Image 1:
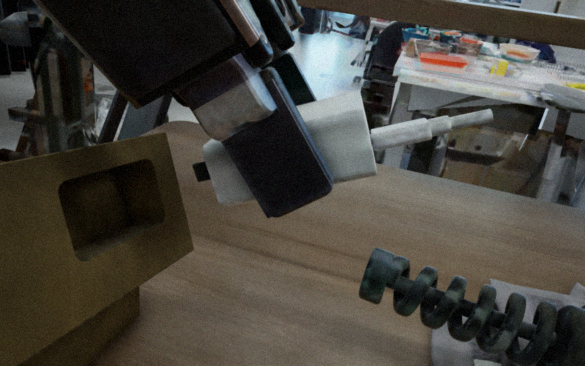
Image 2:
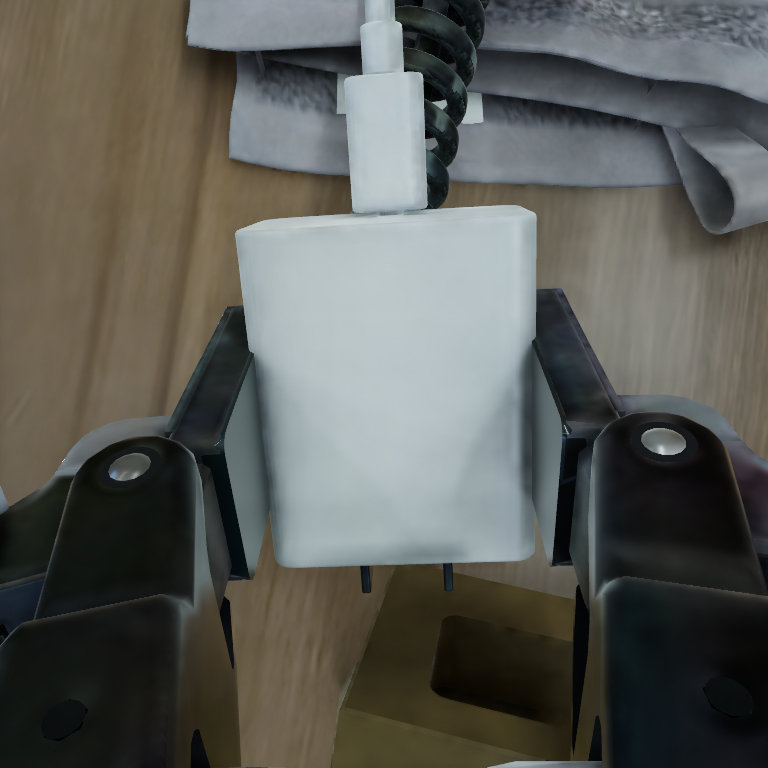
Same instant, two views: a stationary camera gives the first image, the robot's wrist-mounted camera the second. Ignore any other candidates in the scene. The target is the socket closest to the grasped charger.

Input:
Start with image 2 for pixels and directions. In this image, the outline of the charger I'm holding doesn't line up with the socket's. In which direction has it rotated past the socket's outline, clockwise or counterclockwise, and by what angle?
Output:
Counterclockwise, 9°.

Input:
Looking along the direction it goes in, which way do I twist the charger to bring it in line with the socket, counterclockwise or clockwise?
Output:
Twist it 9° clockwise.
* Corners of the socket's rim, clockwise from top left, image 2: [443, 611], [667, 663], [695, 761], [425, 693]
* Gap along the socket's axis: 14.1 mm
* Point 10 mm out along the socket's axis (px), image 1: [146, 200]

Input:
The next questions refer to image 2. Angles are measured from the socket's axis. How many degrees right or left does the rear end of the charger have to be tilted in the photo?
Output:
11° right.

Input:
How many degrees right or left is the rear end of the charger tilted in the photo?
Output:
11° left.
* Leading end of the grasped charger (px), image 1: [201, 167]
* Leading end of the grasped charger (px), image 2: [408, 582]

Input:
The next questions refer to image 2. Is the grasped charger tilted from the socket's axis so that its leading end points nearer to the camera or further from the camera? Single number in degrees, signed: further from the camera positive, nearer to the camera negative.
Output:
3

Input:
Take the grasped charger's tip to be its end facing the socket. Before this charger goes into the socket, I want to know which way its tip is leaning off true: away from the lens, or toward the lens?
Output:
Away from the lens

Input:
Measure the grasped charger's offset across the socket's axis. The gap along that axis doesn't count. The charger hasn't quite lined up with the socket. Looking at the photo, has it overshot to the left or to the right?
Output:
It has overshot to the left.

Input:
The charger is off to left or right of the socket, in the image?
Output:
Left
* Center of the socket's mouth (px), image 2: [554, 677]
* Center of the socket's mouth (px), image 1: [119, 204]
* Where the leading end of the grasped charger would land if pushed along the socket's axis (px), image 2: [395, 656]
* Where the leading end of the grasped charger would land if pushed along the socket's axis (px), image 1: [166, 172]
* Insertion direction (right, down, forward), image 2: [-0.13, 0.95, 0.29]
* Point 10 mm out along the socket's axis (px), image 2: [567, 625]
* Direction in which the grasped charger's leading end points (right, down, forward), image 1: [-0.96, 0.21, 0.19]

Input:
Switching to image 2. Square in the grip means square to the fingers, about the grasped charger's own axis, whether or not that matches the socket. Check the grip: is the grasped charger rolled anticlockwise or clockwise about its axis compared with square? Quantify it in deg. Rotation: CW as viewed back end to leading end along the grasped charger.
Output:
1° clockwise
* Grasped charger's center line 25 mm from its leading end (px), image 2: [399, 433]

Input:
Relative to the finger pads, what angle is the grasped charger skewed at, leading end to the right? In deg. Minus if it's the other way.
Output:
1
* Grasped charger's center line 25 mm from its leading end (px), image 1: [272, 150]

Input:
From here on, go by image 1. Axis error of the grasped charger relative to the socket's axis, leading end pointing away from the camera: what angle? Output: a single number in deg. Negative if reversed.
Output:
-10
